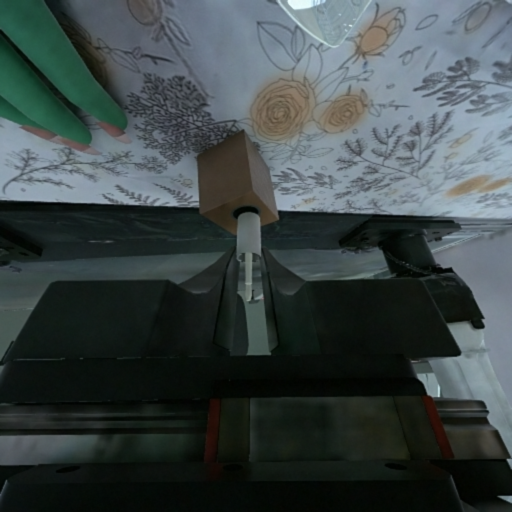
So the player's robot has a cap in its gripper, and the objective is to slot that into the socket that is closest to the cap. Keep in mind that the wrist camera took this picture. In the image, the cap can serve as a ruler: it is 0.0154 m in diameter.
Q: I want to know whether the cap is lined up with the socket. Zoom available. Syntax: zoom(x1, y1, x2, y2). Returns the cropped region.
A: zoom(190, 180, 310, 300)
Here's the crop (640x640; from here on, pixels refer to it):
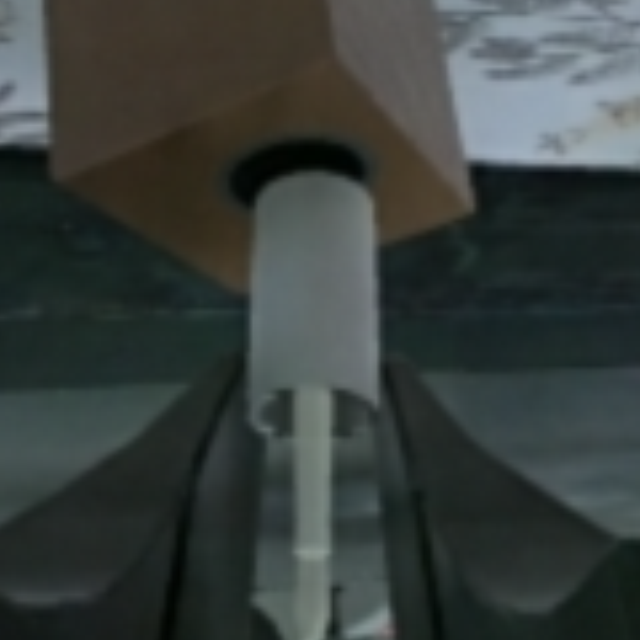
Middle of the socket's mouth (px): (298,179)
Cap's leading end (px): (314,205)
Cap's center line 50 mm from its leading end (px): (312,575)
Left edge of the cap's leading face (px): (255,207)
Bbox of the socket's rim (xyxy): [229, 139, 366, 214]
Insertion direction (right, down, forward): [-0.13, -0.94, 0.33]
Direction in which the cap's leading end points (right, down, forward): [-0.01, -0.90, 0.44]
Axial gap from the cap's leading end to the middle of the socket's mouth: 0.0031 m
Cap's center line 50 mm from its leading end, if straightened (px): (366,584)
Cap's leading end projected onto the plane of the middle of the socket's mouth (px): (311,184)
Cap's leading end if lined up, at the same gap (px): (300,200)

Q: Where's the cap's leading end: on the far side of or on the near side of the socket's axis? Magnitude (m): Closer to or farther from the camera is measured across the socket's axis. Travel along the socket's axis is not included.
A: Far side, 0.0019 m

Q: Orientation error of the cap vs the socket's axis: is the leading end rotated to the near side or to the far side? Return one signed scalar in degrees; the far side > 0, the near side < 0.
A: 7.2

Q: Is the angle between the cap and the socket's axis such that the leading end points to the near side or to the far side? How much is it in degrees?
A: Far side, 7.2°

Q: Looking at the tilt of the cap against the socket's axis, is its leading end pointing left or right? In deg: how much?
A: Right, 6.7°
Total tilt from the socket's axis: 9.8°
